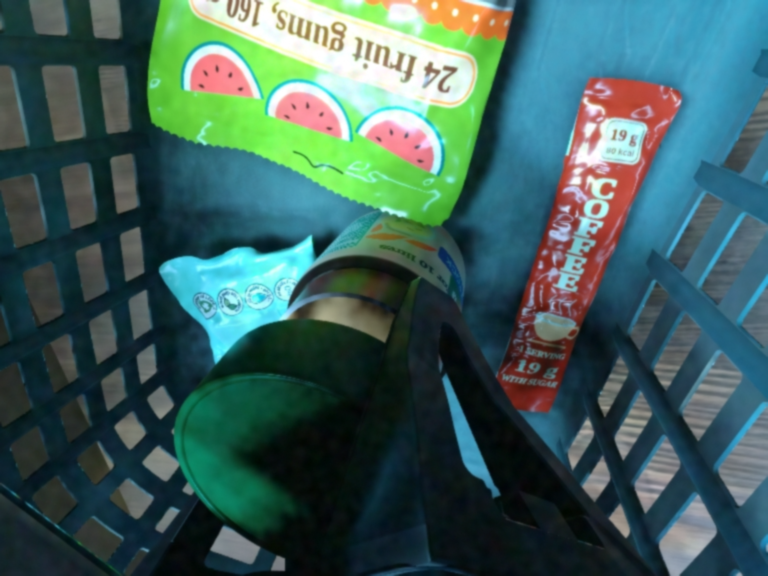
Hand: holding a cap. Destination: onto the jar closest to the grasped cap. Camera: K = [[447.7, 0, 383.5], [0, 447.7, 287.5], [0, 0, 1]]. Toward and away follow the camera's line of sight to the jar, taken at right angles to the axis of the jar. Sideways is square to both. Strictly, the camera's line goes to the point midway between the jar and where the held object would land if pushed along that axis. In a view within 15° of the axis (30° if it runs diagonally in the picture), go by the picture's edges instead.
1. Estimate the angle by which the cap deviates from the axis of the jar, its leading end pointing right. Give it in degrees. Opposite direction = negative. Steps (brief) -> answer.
Leading end at x=328, y=423
20 mm back along its center line: x=300, y=484
If it were straight, that would be at x=300, y=483
The difference has a component of 0.3 px left
At about 4.23 px/mm, that's 0.3 / 4.23 = 0.1 mm
Its back end leans asin(0.1 / 20) = 0° that way
Answer: 0
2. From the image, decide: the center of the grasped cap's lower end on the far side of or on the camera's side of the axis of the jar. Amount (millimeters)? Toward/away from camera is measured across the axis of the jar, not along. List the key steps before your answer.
Leading end at x=328, y=423, jar at x=351, y=369
Gap along the axis ≈ 30.1 mm
Pushed straight on, it lands at x=359, y=359
Its miss has a component of 12.7 px towards the camera
Scale that way ≈ 2.3 px/mm
Offset = 12.7 / 2.3 = 5.5 mm
Answer: camera's side, 5.5 mm
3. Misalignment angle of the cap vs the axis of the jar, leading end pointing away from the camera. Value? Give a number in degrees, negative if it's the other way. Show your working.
Leading end at x=328, y=423
20 mm back along its center line: x=300, y=484
If it were straight, that would be at x=300, y=483
The difference has a component of 0.8 px away from the camera
At about 2.65 px/mm, that's 0.8 / 2.65 = 0.3 mm
Its back end leans asin(0.3 / 20) = 1° that way, so its leading end points towards the camera
Answer: -1
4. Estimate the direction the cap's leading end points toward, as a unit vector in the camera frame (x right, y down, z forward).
[0.24, -0.46, 0.86]
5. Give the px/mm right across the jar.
3.0
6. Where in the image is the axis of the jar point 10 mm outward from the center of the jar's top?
x=342, y=388
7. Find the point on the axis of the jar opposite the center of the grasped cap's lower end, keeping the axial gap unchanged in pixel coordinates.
x=320, y=434
